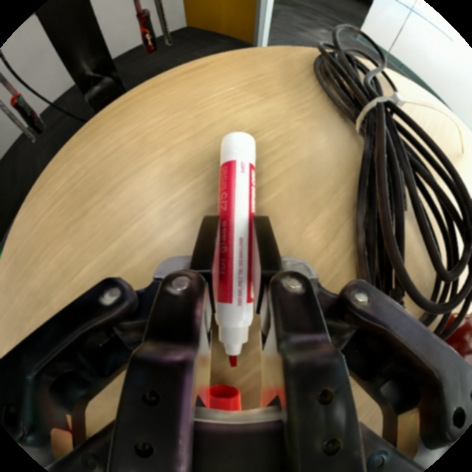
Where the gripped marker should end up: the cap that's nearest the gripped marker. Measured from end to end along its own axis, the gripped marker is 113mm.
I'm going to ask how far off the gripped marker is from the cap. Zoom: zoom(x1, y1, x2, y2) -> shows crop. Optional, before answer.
zoom(180, 290, 300, 410)
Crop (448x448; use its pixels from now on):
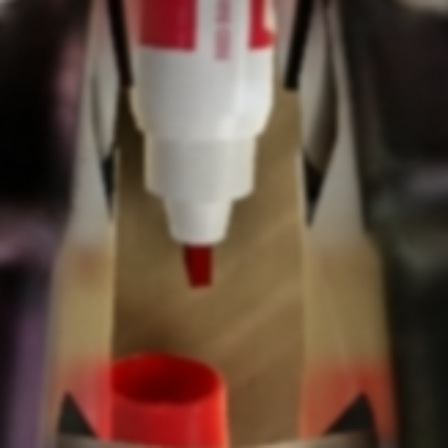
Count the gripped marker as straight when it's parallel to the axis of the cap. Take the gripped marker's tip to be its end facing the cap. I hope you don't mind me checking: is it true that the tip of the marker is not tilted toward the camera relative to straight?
Yes
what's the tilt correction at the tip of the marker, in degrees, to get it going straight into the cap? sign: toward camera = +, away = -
+3°
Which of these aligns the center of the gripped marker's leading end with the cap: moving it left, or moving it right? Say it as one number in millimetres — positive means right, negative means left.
-4.3
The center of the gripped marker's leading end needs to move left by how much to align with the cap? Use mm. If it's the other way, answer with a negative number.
4.3
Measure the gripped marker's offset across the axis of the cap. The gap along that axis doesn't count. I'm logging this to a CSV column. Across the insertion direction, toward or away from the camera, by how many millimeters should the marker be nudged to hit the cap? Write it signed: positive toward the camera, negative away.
1.6
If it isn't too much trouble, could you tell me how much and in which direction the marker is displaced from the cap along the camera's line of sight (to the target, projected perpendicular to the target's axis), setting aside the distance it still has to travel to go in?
1.6 mm away from the camera
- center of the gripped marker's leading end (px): (198, 283)
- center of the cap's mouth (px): (161, 379)
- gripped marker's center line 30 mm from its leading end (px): (204, 52)
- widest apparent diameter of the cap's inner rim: 112 px
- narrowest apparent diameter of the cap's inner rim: 49 px
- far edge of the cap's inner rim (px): (163, 356)
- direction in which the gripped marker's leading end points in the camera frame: [-0.02, 0.98, -0.20]
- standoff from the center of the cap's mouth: 13.6 mm
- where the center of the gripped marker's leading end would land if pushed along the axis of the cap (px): (196, 374)
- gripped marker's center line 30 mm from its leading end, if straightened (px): (204, 51)
